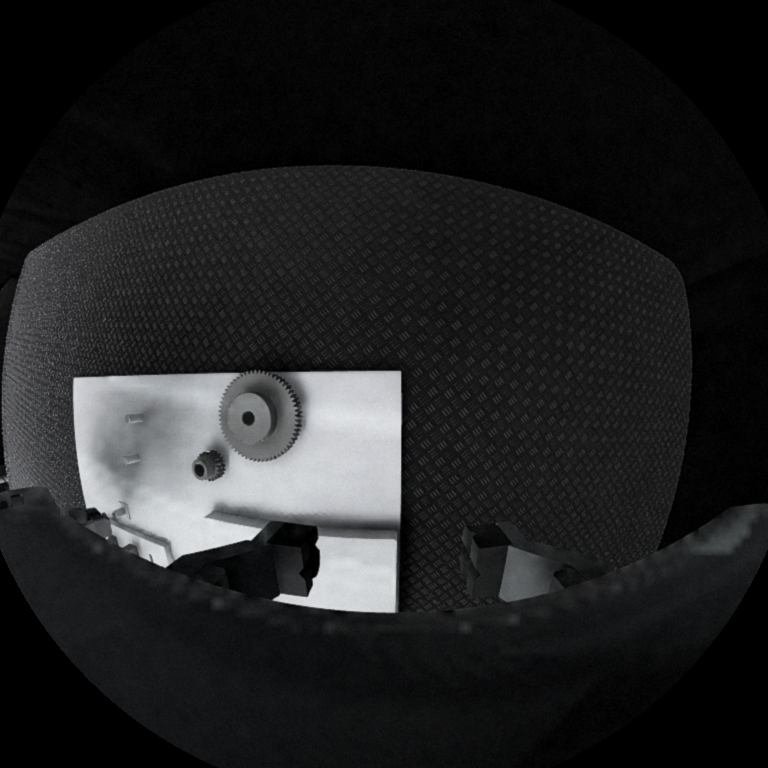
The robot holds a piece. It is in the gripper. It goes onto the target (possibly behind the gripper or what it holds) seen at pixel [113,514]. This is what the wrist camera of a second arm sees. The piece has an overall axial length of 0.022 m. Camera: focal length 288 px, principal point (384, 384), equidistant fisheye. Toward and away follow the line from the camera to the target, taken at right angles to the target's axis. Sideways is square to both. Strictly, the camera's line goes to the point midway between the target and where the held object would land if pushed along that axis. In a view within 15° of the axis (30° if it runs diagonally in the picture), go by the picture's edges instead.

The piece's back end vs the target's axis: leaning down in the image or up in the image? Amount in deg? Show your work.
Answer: Leading end at (107, 518)
10 mm back along its center line: (99, 522)
If it were straight, that would be at (100, 521)
The difference has a component of 0.3 px down in the image
At about 1.04 px/mm, that's 0.3 / 1.04 = 0.3 mm
Its back end leans asin(0.3 / 10) = 2° that way, so its leading end points up in the image
Answer: down, 2°

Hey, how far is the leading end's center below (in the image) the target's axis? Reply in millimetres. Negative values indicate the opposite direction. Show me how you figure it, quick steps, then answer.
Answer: Leading end at (107, 518), target at (113, 514)
Gap along the axis ≈ 11.1 mm
Pushed straight on, it lands at (114, 515)
Its miss has a component of 0.9 px down in the image
Scale that way ≈ 1.0 px/mm
Offset = 0.9 / 1.0 = 0.9 mm
Answer: +0.9

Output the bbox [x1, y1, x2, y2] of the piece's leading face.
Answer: [104, 511, 110, 525]

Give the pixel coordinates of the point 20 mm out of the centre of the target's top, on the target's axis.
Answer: (100, 520)

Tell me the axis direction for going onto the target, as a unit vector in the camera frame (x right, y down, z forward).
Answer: [0.03, 0.03, 1.00]

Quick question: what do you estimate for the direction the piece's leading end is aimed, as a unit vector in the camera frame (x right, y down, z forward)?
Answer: [0.26, -0.11, 0.96]
